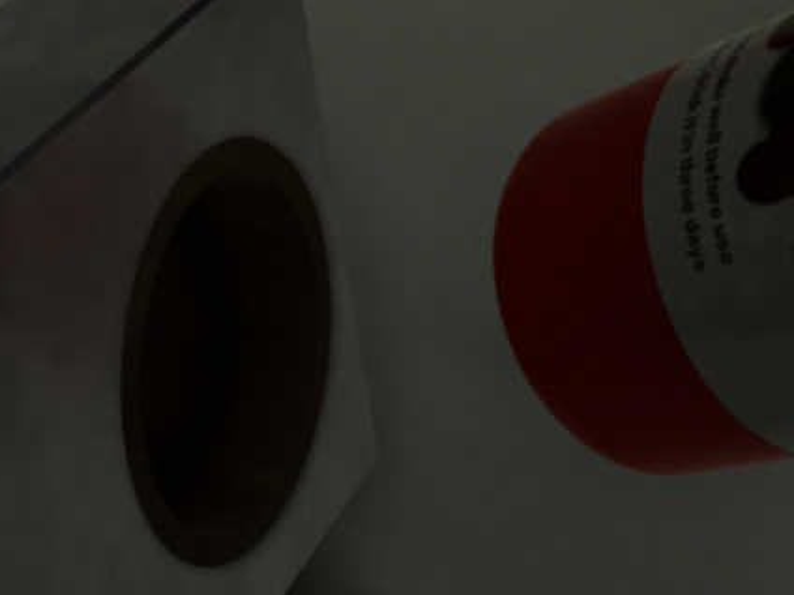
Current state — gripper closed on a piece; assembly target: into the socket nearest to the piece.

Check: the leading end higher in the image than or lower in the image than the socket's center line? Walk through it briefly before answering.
Leading end at [606, 297], socket at [236, 356]
Gap along the axis ≈ 26.7 mm
Pushed straight in, it lands at [305, 287]
Its miss has a component of 72.6 px up in the image
Scale that way ≈ 10.67 px/mm
Offset = 72.6 / 10.67 = 6.8 mm
So: higher
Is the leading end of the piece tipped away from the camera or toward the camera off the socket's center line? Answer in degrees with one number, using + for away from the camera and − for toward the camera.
22
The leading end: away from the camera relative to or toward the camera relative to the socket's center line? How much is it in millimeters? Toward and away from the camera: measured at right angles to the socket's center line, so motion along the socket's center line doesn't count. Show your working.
Leading end at [606, 297], socket at [236, 356]
Gap along the axis ≈ 26.7 mm
Pushed straight in, it lands at [305, 287]
Its miss has a component of 62.4 px away from the camera
Scale that way ≈ 4.87 px/mm
Offset = 62.4 / 4.87 = 12.8 mm
So: away, 12.8 mm
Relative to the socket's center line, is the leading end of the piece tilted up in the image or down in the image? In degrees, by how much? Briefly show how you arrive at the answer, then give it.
Leading end at [606, 297]
10 mm back along its center line: [723, 264]
If it were straight, that would be at [745, 302]
The difference has a component of 36.8 px up in the image
At about 12.88 px/mm, that's 36.8 / 12.88 = 2.9 mm
Its back end leans asin(2.9 / 10) = 17° that way, so its leading end points down in the image
So: down, 17 degrees
